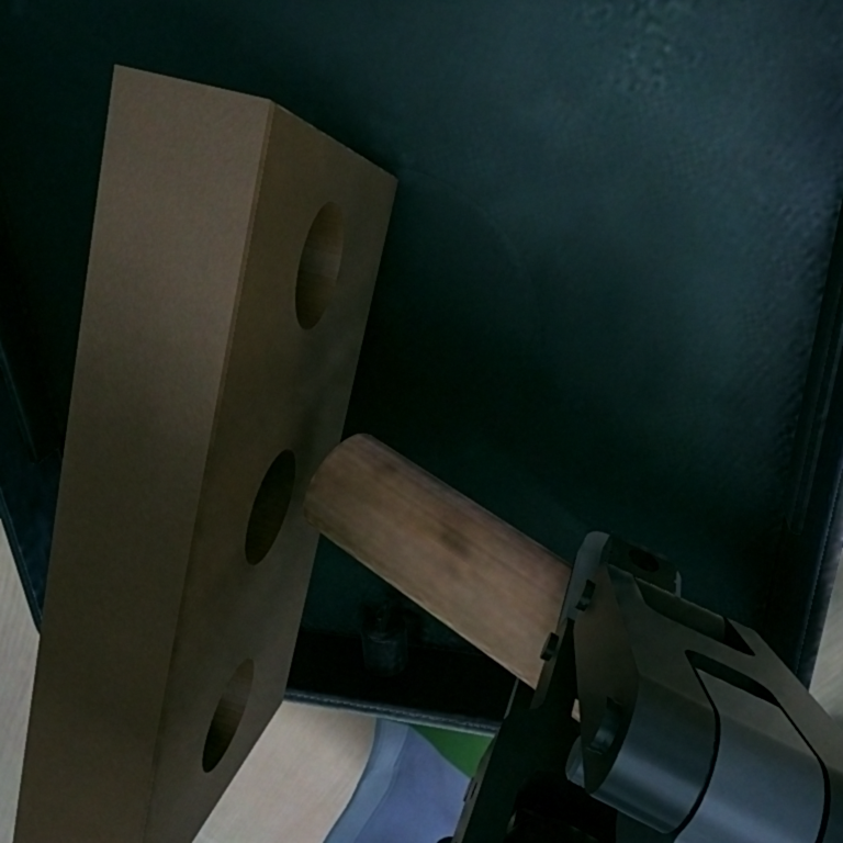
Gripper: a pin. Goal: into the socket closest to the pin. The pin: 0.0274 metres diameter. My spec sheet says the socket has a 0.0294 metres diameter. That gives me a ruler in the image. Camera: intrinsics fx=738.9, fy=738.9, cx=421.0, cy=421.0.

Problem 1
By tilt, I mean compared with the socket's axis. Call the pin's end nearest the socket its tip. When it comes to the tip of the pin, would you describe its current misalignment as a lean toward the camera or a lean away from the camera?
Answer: Away
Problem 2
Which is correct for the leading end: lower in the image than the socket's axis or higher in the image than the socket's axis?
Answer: higher
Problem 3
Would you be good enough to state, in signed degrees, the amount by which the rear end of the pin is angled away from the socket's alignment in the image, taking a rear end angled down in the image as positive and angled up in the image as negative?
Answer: +17°
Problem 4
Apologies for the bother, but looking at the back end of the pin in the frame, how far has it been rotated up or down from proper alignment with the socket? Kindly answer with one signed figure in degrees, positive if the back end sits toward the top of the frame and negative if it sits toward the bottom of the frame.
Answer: -17°
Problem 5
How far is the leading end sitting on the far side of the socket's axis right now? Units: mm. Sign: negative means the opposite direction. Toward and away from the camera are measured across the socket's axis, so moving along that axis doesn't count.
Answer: 9.0
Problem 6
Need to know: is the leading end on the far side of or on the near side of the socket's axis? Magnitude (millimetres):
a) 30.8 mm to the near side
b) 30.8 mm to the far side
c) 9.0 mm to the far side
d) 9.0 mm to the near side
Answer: c
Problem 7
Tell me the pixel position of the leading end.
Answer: (337, 477)
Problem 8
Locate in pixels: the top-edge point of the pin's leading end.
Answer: (366, 432)
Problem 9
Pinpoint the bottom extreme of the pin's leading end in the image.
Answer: (308, 522)
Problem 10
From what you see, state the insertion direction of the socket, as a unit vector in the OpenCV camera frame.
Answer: [-0.96, -0.27, 0.12]
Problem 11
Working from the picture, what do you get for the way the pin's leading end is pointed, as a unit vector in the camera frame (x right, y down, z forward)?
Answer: [-0.79, -0.49, 0.36]
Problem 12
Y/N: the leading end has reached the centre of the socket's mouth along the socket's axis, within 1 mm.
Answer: no
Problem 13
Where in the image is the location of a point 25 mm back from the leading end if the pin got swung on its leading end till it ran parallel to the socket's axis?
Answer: (430, 504)
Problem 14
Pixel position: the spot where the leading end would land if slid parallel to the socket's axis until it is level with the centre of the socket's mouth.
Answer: (295, 465)
